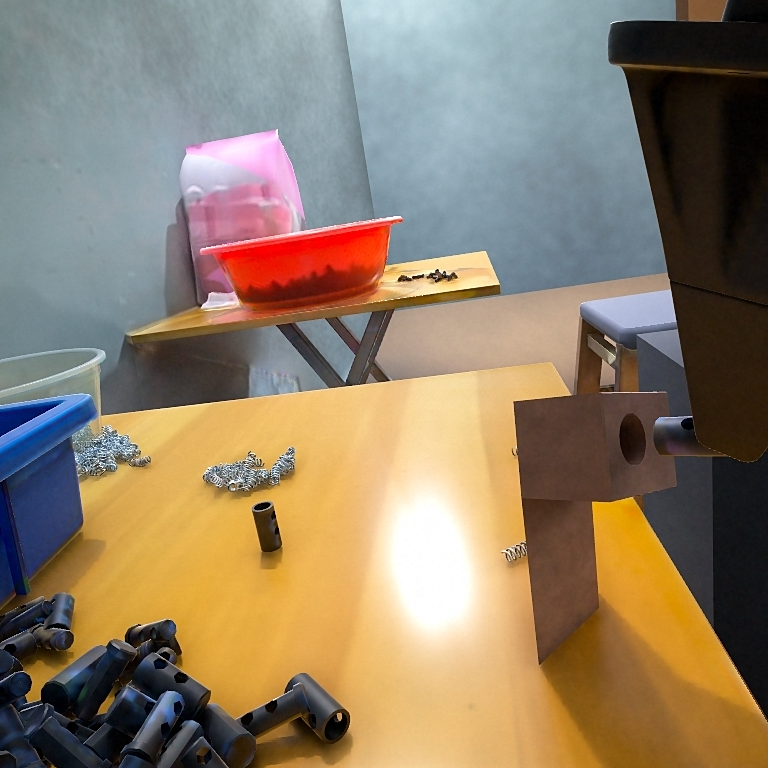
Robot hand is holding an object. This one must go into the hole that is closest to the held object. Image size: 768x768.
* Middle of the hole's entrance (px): (632,439)
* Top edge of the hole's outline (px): (630,413)
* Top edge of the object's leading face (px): (658,417)
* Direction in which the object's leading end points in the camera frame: [-0.70, 0.08, 0.71]
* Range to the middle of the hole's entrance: 14.6 cm
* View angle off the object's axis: 69 deg
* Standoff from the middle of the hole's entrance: 4.9 mm
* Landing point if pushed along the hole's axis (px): (638,437)
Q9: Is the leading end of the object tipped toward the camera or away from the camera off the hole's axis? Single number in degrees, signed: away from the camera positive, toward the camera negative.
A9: -5
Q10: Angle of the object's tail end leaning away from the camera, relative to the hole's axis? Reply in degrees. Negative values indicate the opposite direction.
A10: 5
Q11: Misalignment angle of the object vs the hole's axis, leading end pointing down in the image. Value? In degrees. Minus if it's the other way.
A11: -1
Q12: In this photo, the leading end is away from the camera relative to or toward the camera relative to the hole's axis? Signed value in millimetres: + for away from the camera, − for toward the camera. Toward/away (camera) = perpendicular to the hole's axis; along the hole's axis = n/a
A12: 2.5
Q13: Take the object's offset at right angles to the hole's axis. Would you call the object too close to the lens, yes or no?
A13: No
